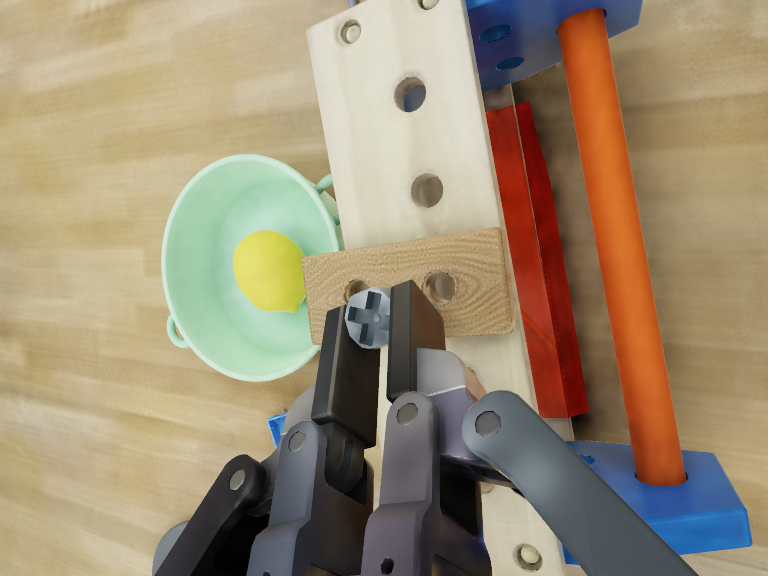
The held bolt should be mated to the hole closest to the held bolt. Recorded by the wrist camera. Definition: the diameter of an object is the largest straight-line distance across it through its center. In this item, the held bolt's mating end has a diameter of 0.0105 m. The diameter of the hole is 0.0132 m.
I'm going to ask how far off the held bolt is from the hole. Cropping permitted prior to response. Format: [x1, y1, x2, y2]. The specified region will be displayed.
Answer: [370, 260, 500, 390]
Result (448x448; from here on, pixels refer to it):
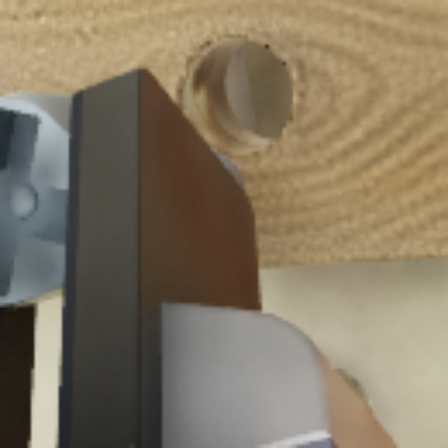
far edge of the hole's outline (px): (183, 114)
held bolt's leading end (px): (211, 189)
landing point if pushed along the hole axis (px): (221, 185)
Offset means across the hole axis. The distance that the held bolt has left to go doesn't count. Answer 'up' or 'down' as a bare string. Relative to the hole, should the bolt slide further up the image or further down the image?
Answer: up
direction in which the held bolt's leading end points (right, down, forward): [0.43, 0.03, 0.90]
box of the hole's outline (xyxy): [180, 39, 291, 154]
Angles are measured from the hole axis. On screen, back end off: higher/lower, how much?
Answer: Higher, 6°
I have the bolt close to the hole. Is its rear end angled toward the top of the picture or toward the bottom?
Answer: Top
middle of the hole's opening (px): (235, 96)
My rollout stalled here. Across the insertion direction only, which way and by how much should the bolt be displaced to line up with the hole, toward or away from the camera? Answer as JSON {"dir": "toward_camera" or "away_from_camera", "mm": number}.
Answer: {"dir": "toward_camera", "mm": 4.9}
